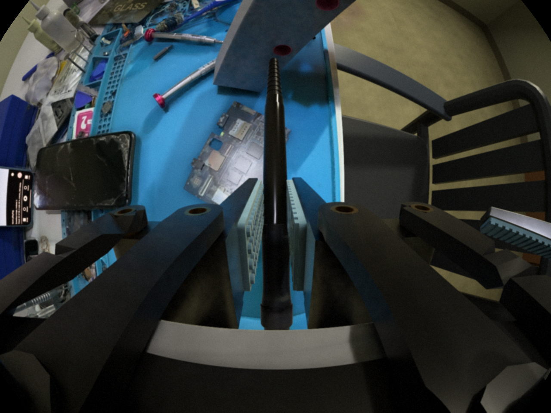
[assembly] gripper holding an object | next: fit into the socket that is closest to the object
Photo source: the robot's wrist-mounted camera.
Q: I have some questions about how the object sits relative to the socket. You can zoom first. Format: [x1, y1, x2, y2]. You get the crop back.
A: [220, 10, 320, 110]
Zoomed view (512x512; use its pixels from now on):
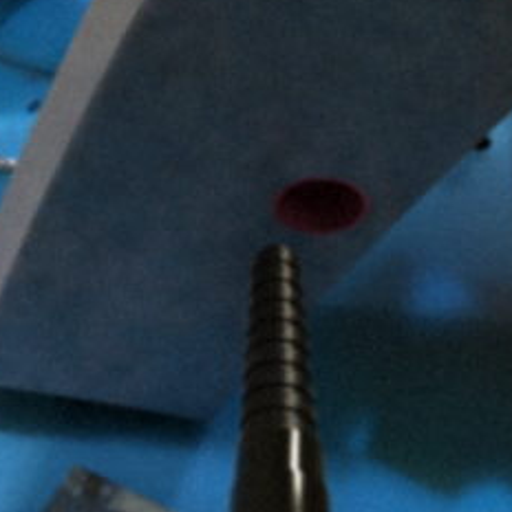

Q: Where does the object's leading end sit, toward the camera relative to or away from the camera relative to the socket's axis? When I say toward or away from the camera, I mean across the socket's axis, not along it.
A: away

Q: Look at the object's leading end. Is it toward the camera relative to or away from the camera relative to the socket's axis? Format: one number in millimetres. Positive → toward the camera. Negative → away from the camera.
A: -4

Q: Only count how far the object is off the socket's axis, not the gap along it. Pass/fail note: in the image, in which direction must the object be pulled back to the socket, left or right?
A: Right

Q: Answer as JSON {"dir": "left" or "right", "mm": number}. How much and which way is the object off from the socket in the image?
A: {"dir": "left", "mm": 6}

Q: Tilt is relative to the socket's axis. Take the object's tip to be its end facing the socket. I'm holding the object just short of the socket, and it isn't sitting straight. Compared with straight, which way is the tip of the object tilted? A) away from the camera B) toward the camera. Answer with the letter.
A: A

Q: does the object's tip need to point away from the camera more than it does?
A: no
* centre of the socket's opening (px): (320, 206)
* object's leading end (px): (276, 256)
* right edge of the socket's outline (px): (364, 206)
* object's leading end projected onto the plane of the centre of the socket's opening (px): (276, 223)
